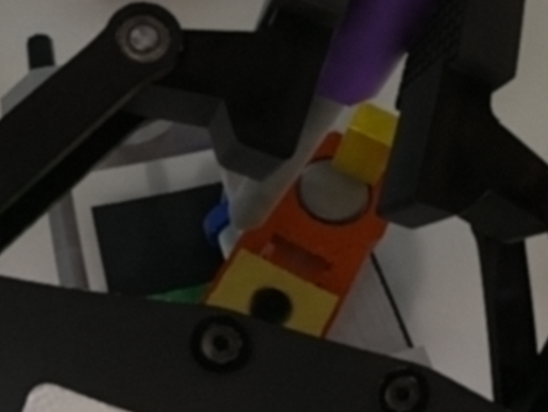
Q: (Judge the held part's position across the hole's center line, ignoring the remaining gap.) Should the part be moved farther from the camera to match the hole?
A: No
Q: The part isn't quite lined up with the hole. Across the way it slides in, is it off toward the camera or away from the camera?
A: away
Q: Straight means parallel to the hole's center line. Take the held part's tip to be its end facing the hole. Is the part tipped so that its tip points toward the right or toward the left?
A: Its tip points toward the left.
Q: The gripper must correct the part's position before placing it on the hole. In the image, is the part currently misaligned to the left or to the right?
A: To the left
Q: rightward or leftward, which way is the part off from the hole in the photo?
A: leftward
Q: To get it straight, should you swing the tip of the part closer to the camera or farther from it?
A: farther
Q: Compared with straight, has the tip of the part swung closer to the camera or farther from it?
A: closer
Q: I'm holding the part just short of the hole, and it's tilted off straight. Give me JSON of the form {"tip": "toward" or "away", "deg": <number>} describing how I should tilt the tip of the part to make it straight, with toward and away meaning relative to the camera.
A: {"tip": "away", "deg": 7}
